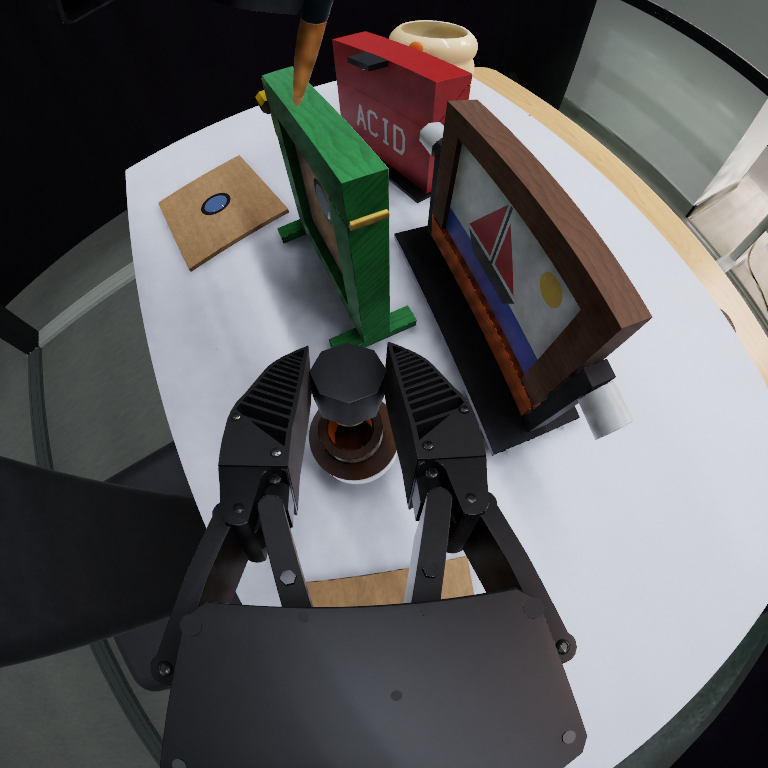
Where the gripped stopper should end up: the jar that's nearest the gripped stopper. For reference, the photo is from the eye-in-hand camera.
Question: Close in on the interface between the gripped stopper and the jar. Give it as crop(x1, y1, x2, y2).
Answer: crop(260, 350, 390, 480)
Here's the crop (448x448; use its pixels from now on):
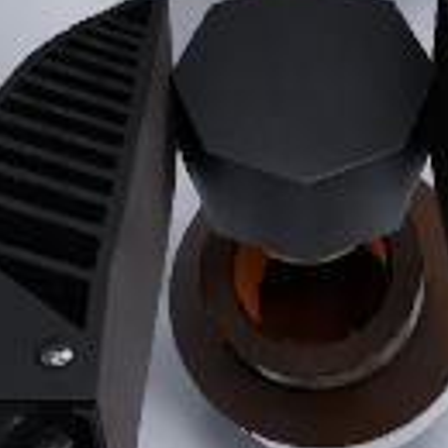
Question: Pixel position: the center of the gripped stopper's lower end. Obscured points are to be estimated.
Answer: (307, 204)
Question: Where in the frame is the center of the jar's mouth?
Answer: (309, 266)
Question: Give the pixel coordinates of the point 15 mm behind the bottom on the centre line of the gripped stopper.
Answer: (305, 140)
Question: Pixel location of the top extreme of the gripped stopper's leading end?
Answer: (309, 145)
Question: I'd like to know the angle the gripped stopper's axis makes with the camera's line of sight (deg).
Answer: 33
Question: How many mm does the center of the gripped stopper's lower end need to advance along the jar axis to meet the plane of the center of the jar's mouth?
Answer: Unclear from nearly end-on: probably 10 to 31 mm. A look from the side would help.
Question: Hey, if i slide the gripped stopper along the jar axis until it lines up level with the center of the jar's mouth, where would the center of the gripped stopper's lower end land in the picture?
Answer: (321, 240)
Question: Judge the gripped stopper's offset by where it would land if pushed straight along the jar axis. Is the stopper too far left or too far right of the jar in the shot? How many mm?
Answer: Right, 1.6 mm
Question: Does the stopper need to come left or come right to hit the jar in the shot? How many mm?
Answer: Left, 1.6 mm
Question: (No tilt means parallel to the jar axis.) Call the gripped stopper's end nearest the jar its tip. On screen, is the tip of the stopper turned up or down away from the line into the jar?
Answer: down
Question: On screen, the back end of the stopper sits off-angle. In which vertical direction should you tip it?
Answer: Down
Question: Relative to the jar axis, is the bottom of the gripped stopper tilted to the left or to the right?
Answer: Left
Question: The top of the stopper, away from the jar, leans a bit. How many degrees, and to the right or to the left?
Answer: 4° to the right
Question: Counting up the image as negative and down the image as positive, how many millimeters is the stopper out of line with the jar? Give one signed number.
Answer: -4.0 mm
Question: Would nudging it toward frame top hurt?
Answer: Yes
